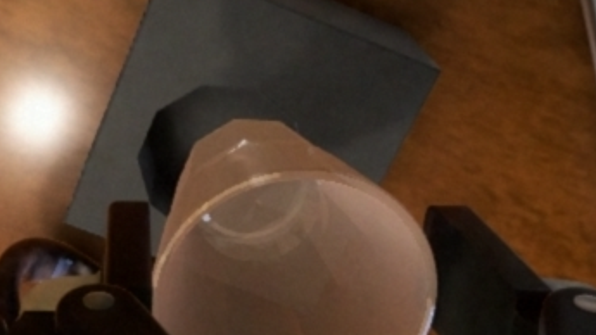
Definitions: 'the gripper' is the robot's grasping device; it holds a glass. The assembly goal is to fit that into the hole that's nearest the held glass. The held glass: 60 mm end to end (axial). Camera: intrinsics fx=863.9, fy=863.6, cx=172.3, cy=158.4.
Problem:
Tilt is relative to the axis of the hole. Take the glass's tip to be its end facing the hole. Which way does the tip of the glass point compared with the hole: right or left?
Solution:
Left

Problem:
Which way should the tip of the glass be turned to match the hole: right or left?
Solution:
Right

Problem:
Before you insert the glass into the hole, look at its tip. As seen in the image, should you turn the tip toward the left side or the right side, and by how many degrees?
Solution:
The right side, 6 degrees

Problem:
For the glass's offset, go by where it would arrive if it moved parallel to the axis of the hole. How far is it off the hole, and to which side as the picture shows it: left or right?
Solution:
6.9 mm to the right

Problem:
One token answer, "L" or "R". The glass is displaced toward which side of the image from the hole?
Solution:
R

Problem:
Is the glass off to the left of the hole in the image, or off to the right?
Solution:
It's off to the right.

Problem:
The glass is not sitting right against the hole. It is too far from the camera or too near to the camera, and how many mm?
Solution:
Too near to the camera, by 5.8 mm.
